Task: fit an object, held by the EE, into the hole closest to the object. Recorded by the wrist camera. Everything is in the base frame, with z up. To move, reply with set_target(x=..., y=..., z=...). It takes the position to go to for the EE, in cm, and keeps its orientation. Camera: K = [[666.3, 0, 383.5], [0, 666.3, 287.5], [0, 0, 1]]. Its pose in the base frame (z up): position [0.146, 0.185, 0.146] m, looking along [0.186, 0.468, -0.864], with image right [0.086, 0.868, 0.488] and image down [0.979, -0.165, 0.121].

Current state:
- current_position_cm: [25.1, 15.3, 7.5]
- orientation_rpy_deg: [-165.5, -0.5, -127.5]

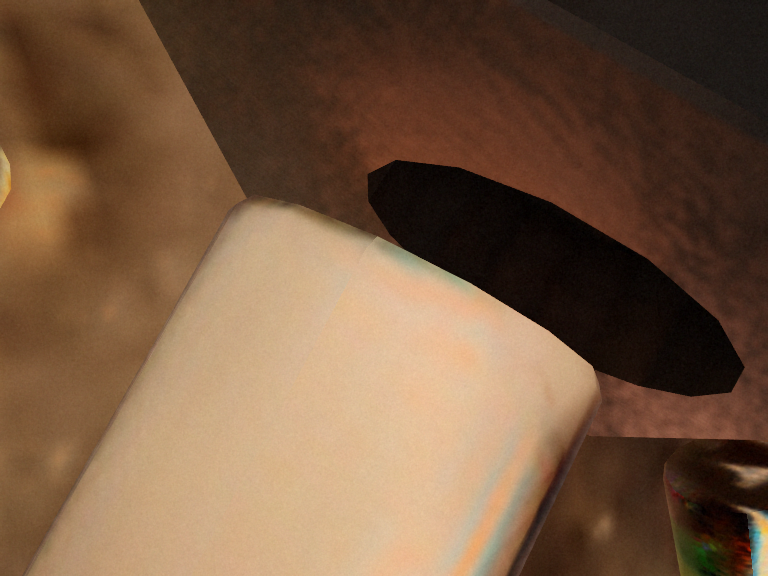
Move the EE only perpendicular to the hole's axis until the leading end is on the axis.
set_target(x=26.1, y=16.3, z=7.4)
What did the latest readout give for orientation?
[-165.5, -0.5, -127.5]
